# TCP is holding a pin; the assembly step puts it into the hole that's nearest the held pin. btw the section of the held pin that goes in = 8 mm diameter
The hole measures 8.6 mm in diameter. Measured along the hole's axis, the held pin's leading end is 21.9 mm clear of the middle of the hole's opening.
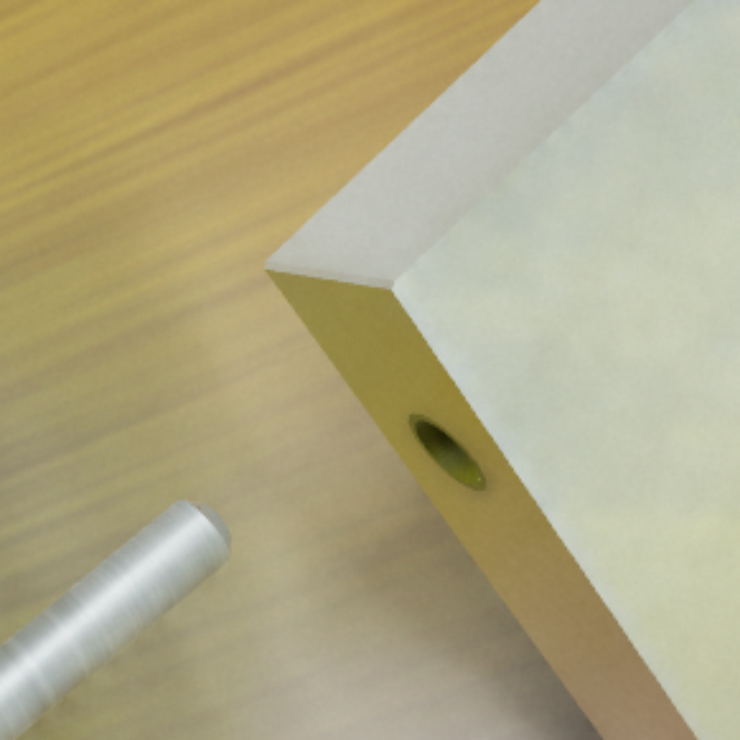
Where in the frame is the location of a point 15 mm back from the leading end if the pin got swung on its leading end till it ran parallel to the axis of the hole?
[103, 625]
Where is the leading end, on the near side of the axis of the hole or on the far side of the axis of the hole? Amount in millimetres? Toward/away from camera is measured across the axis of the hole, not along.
2.8 mm to the near side
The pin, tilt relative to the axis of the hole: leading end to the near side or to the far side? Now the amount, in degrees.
8 deg to the far side
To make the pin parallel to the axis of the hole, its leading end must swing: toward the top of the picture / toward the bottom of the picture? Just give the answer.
Up
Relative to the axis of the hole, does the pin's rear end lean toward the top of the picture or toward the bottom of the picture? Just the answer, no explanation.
Up
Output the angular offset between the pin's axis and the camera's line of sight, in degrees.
73
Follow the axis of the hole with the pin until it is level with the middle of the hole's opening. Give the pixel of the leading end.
[377, 369]
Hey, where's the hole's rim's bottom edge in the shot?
[477, 483]
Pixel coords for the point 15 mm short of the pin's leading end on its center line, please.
[99, 616]
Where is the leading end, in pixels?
[214, 522]
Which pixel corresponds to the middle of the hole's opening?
[446, 452]
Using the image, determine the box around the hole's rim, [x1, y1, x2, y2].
[415, 420, 479, 484]
